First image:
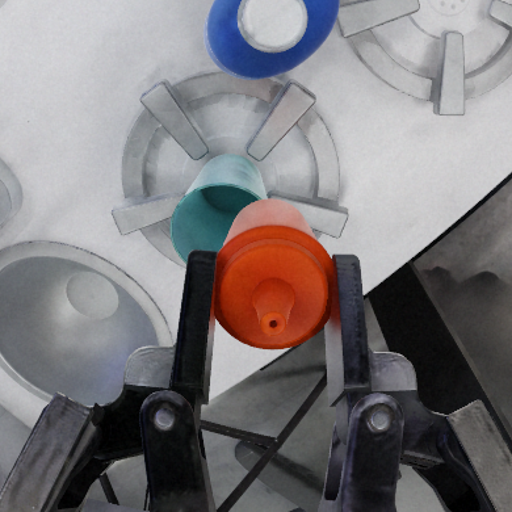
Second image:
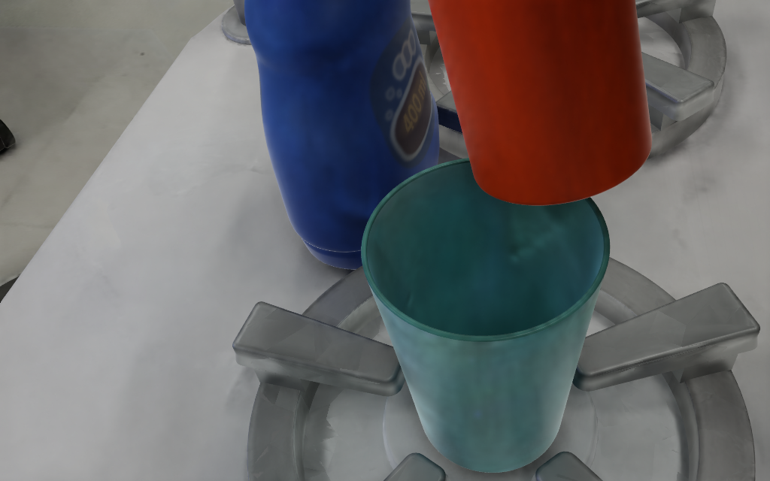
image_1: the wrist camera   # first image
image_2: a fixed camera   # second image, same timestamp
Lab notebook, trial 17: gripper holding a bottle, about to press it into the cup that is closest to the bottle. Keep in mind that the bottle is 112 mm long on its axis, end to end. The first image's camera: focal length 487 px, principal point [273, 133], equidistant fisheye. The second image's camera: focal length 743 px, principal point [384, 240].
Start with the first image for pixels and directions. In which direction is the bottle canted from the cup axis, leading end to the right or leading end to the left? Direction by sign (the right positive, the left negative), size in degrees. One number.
2
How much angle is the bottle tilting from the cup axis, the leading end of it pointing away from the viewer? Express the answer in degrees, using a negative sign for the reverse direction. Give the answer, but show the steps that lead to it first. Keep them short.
Leading end at [269, 238]
50 mm back along its center line: [271, 262]
If it were straight, that would be at [272, 300]
The difference has a component of 35.3 px toward the viewer
At about 2.48 px/mm, that's 35.3 / 2.48 = 14.2 mm
Its rear end leans asin(14.2 / 50) = 16° that way, so its leading end points away from the viewer
So: 16
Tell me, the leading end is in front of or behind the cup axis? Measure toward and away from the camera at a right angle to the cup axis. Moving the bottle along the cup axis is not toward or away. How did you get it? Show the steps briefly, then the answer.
The first image: leading end at [269, 238], cup at [222, 233]
The second image: leading end at [560, 158], cup at [482, 238]
Let g be the gap along the axis, d the offset away from the first image's camera, and s the offset to the right in the first image
s ≈ 21.0 mm
In the first image it looks -1.2 mm out along the axis: 0.43 g + 0.9 d - 0.1 s = -1.2
In the second image it looks 15.2 mm out along the axis: 0.67 g - 0.63 d + 0.4 s = 15.2
Solving: g = 7.7 mm, d = -2.7 mm
So: in front
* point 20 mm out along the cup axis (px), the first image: [219, 253]
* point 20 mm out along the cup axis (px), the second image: [478, 163]
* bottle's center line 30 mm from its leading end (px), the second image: [532, 14]
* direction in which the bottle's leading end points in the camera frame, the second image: [0.29, 0.79, 0.53]
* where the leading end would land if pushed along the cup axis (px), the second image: [558, 185]
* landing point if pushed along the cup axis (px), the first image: [269, 230]
